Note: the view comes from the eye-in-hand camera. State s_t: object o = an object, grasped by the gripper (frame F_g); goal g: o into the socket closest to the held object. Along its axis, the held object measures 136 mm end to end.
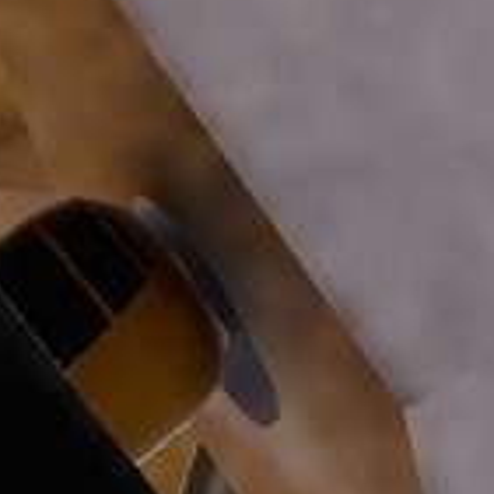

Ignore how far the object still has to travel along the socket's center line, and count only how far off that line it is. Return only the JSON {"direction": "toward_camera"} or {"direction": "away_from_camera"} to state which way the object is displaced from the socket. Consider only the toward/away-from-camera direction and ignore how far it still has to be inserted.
{"direction": "toward_camera"}
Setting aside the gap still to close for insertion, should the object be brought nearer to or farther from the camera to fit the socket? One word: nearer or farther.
farther
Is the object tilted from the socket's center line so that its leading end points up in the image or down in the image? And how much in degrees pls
6.9° up
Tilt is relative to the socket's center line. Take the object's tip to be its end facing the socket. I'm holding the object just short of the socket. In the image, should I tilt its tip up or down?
Down
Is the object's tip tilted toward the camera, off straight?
Yes.
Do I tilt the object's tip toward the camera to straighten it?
No.
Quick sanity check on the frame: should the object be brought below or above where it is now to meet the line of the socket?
Below
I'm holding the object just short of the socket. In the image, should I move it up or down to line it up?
down
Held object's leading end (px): (182, 264)
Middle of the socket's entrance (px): (202, 313)
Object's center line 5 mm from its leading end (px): (116, 316)
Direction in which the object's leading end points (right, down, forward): [0.78, -0.61, 0.11]
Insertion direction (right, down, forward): [0.83, -0.50, 0.24]
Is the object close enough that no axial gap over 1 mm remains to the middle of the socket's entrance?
Yes
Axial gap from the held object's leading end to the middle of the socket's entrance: 1 mm
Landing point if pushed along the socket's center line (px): (189, 259)
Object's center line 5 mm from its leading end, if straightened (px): (112, 307)
